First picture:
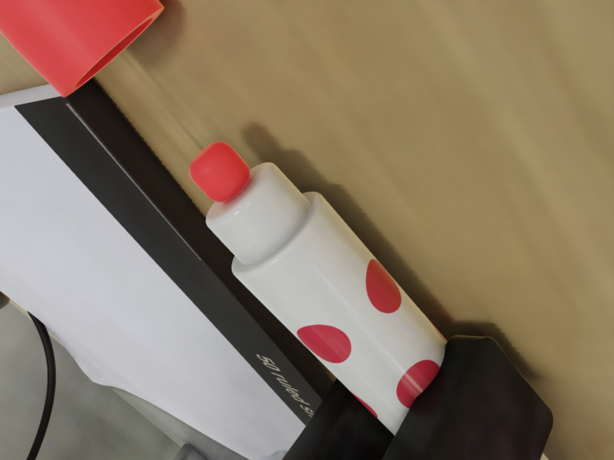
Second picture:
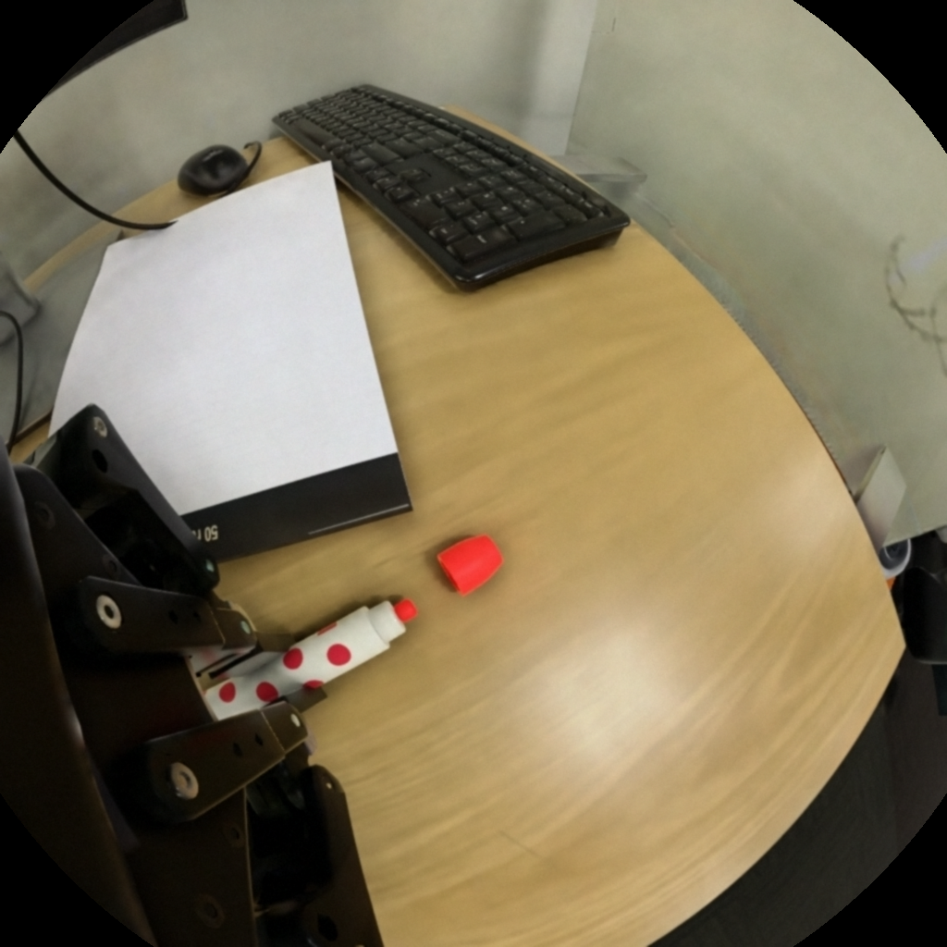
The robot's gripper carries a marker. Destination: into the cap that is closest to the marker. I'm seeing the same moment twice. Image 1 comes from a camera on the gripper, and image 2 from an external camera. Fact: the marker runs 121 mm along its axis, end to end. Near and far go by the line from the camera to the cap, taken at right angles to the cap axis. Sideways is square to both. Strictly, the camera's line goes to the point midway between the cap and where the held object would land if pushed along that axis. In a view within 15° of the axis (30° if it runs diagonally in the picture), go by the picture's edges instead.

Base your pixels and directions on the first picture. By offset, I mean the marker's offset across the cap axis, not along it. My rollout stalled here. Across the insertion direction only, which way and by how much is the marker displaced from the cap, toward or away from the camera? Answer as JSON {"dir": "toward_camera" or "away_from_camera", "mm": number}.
{"dir": "toward_camera", "mm": 3.1}
